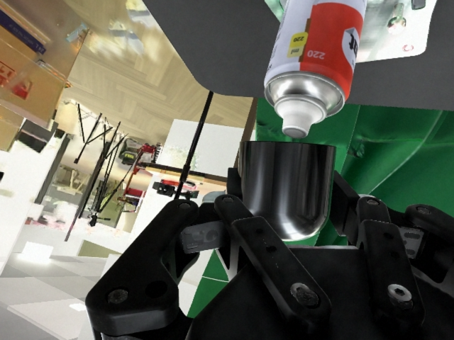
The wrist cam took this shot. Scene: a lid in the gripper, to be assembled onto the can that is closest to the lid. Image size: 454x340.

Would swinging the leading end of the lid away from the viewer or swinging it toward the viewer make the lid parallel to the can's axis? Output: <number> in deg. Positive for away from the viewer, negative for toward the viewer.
+19

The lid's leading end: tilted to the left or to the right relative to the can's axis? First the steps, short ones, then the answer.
Leading end at [286, 144]
50 mm back along its center line: [280, 231]
If it were straight, that would be at [265, 230]
The difference has a component of 14.9 px to the right
At about 1.86 px/mm, that's 14.9 / 1.86 = 8.0 mm
Its tail end leans asin(8.0 / 50) = 9° that way, so its leading end points to the left
Answer: left

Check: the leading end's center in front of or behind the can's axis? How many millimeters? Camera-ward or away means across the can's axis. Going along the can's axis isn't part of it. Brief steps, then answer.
Leading end at [286, 144], can at [294, 133]
Gap along the axis ≈ 12.0 mm
Pushed straight on, it lands at [290, 125]
Its miss has a component of 6.7 px toward the viewer
Scale that way ≈ 0.73 px/mm
Offset = 6.7 / 0.73 = 9.2 mm
Answer: 9.2 mm in front

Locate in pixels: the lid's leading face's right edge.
[335, 147]

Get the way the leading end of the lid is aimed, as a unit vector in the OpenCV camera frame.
[0.06, -1.00, -0.05]
